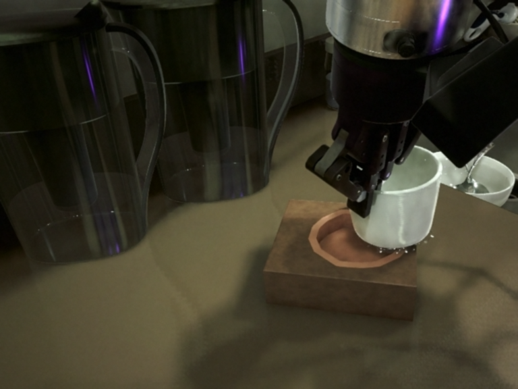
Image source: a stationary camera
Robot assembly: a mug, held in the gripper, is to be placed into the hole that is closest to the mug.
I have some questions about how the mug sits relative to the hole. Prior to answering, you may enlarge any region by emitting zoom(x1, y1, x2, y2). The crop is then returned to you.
zoom(228, 30, 518, 320)
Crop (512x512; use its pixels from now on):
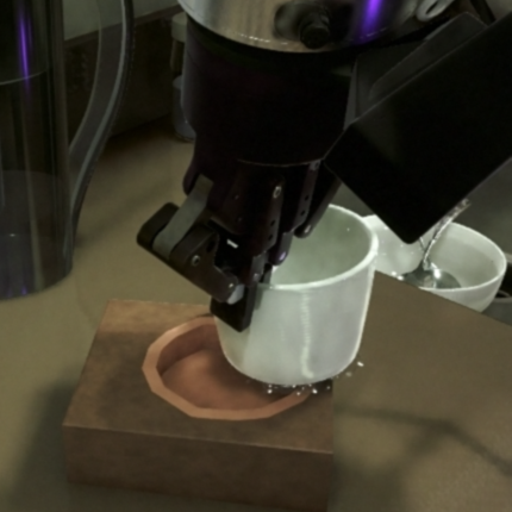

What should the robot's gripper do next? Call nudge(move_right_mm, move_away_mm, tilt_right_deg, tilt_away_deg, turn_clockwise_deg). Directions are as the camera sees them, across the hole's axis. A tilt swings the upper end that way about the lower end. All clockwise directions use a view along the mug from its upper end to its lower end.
nudge(-32.6, -10.3, 4, 2, 0)
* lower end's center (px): (288,348)
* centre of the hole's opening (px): (227,364)
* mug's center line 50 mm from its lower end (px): (286,273)
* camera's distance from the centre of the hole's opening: 51.6 cm
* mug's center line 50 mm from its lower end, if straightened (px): (293,272)
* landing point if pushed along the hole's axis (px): (287,357)
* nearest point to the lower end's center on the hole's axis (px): (227,355)
